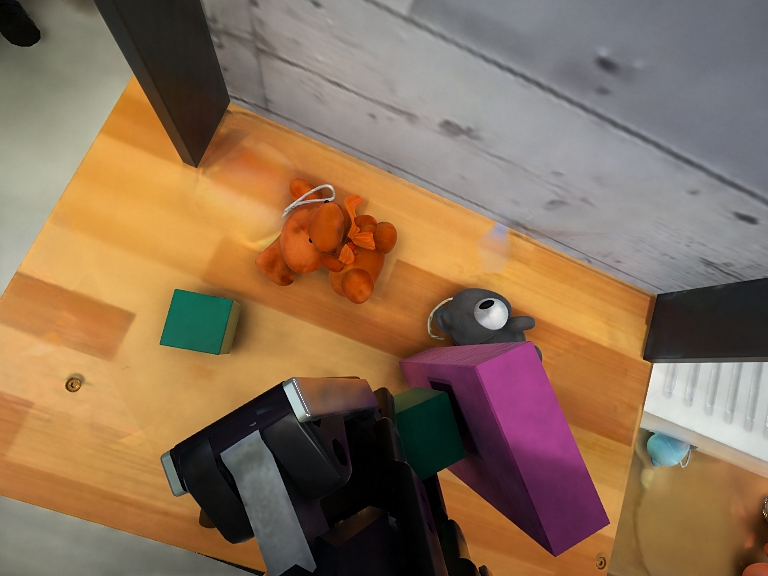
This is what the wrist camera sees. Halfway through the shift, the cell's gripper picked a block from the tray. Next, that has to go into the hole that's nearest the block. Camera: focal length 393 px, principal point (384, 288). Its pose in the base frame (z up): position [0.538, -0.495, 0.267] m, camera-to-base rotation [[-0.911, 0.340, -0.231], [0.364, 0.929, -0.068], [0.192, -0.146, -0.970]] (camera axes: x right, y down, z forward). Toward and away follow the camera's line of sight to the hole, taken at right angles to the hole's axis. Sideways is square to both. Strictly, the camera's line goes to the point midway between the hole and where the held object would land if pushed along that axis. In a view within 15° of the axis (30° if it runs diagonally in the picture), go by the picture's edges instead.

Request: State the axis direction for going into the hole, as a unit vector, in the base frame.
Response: [-1.00, 0.00, 0.00]

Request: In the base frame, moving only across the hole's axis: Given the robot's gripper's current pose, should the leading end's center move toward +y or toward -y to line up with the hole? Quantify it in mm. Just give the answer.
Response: 1.2 mm -y

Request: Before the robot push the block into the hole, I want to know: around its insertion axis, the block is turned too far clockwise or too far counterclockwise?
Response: Too far clockwise

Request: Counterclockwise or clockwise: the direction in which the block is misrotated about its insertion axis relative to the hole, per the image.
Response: clockwise

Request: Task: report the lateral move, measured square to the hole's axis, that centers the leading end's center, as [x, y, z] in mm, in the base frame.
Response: [0.0, -1.2, 5.1]

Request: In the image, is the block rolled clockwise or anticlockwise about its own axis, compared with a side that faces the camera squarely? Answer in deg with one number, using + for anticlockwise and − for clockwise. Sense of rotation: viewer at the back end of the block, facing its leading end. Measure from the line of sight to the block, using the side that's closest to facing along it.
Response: -20.0

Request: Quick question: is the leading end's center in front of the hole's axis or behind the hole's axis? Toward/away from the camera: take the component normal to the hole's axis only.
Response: Behind

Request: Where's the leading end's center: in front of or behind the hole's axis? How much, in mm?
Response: 5.2 mm behind

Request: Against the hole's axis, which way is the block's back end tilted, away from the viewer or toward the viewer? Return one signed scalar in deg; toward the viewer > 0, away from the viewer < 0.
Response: 11.9

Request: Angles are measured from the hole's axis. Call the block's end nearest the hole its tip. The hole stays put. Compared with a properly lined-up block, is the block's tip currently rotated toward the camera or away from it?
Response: The tip is rotated 11.9° away from the camera.

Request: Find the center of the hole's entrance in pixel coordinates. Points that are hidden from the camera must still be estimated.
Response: (451, 414)

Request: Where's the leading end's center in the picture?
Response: (439, 418)

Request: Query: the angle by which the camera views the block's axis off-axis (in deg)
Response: 64.7

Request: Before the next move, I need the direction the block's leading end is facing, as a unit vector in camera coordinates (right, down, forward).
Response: [0.88, -0.25, 0.41]

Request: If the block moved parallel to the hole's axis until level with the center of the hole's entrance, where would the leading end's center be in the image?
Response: (448, 414)

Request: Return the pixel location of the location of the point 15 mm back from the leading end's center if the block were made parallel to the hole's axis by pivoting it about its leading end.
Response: (410, 432)
